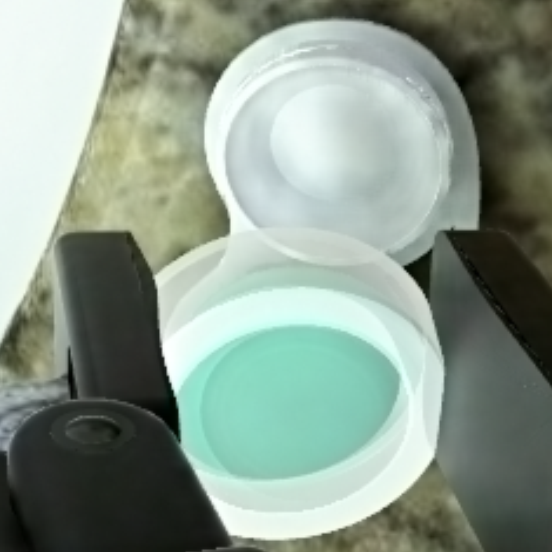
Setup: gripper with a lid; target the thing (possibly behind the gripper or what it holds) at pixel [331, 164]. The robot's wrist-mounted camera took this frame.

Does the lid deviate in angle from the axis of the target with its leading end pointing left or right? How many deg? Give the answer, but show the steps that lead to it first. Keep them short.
Leading end at (272, 362)
10 mm back along its center line: (291, 429)
If it were straight, that would be at (260, 417)
The difference has a component of 32.4 px right
At about 11.16 px/mm, that's 32.4 / 11.16 = 2.9 mm
Its tail end leans asin(2.9 / 10) = 17° that way, so its leading end points left
Answer: Left, 17 degrees
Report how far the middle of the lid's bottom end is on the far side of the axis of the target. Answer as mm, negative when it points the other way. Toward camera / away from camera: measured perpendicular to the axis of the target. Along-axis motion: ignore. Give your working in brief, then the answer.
Leading end at (272, 362), target at (331, 164)
Gap along the axis ≈ 42.3 mm
Pushed straight on, it lands at (311, 181)
Its miss has a component of 21.1 px away from the camera
Scale that way ≈ 7.7 px/mm
Offset = 21.1 / 7.7 = 2.7 mm
Answer: 2.7
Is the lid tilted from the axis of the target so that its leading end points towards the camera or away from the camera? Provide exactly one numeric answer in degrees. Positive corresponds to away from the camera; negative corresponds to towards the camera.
-5
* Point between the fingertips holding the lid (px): (278, 318)
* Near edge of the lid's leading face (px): (304, 225)
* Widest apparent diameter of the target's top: 237 px
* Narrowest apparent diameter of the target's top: 207 px
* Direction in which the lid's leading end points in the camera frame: [0.01, -0.46, 0.89]
